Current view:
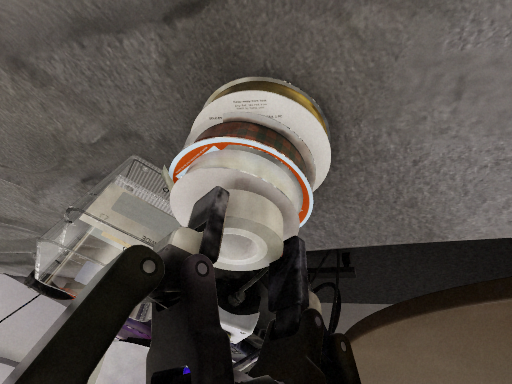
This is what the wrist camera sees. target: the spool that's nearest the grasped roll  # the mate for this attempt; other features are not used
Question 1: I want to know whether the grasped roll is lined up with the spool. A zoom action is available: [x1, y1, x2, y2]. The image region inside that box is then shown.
[140, 20, 430, 310]
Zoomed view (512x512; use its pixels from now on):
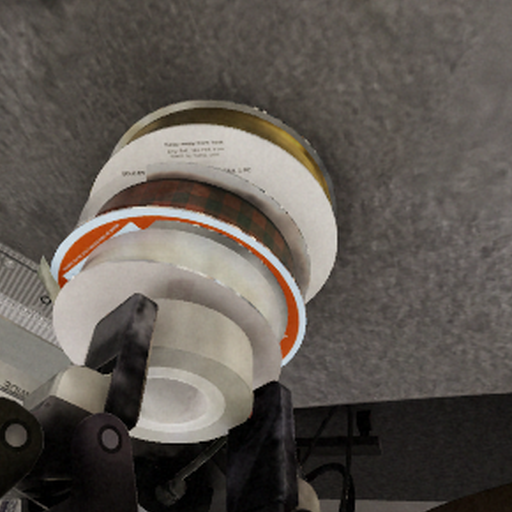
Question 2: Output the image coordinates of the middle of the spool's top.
(164, 350)
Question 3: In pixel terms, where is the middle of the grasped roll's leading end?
(172, 354)
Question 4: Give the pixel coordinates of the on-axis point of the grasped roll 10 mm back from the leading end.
(168, 379)
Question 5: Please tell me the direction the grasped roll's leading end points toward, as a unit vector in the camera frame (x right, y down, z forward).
[0.06, -0.73, 0.68]
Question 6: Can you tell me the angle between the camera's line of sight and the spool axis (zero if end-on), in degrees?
54 degrees
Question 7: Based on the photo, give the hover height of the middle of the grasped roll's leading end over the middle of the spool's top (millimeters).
6.9 mm
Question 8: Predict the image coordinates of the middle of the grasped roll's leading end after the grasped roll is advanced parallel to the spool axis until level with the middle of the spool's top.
(176, 338)
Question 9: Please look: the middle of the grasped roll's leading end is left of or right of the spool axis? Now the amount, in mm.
Right, 2.7 mm
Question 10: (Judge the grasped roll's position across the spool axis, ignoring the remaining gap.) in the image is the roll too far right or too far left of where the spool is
too far right
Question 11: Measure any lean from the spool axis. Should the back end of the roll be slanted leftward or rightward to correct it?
It should be slanted leftward.
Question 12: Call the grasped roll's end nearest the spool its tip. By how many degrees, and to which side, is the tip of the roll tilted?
8° to the left
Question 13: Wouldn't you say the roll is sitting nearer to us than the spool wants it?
Yes
